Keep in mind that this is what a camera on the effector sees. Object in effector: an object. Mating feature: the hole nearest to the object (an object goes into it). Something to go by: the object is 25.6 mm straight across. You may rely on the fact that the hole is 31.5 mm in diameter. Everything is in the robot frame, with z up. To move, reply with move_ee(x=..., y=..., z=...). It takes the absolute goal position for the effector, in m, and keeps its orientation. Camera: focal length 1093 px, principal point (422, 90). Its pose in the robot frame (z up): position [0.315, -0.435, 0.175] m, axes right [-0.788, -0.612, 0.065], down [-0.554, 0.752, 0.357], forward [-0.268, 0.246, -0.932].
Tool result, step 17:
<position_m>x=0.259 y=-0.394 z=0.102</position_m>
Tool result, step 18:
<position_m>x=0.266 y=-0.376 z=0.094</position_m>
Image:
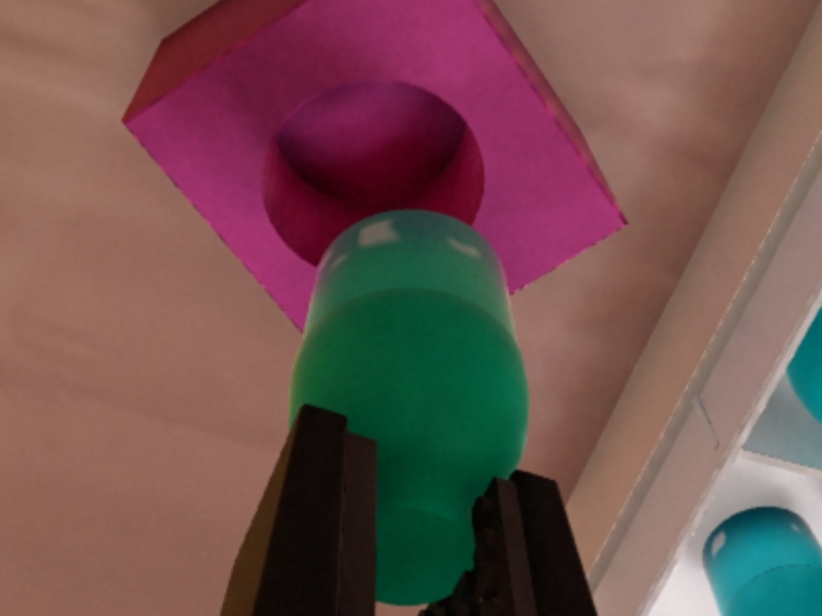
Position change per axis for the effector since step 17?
x=0.007 y=0.018 z=-0.008
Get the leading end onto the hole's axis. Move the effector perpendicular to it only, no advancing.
move_ee(x=0.272, y=-0.377, z=0.094)
